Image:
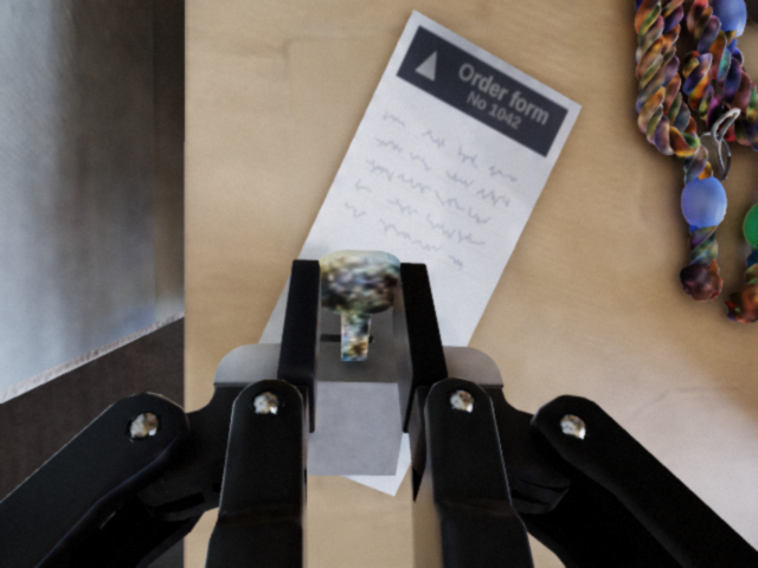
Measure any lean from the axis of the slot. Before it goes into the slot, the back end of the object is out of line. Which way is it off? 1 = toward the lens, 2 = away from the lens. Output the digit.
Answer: 1

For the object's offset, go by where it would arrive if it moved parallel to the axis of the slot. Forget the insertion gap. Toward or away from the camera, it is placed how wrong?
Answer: Too much toward the camera

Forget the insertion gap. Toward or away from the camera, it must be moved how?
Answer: Away from the camera

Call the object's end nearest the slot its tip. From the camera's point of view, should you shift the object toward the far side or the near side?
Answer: The far side

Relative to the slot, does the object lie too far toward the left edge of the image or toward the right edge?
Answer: It lies too far toward the right edge.
